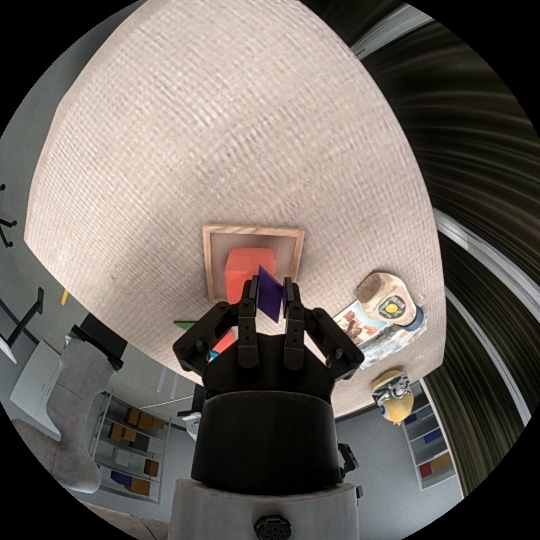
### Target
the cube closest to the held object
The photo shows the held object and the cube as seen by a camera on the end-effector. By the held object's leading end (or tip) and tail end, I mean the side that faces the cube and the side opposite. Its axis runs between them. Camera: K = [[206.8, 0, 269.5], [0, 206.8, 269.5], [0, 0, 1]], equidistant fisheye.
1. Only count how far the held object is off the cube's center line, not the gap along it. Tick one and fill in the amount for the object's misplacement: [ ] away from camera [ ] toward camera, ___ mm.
Toward camera, 3.8 mm
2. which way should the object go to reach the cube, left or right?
left
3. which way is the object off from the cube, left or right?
right
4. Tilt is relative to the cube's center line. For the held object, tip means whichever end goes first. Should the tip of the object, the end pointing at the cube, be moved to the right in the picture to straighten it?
No
